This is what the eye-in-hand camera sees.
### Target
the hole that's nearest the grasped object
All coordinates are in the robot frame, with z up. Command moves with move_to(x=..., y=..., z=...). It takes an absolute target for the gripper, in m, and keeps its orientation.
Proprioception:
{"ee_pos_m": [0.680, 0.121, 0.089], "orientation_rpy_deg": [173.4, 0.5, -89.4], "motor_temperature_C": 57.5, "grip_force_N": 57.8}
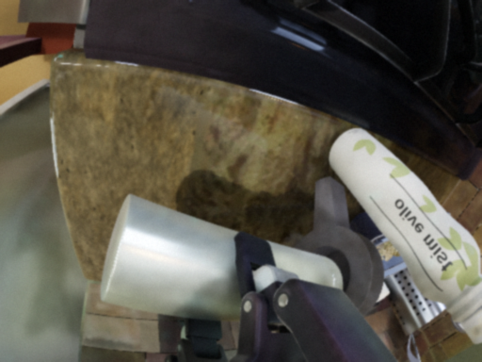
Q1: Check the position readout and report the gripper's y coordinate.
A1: 0.121 m
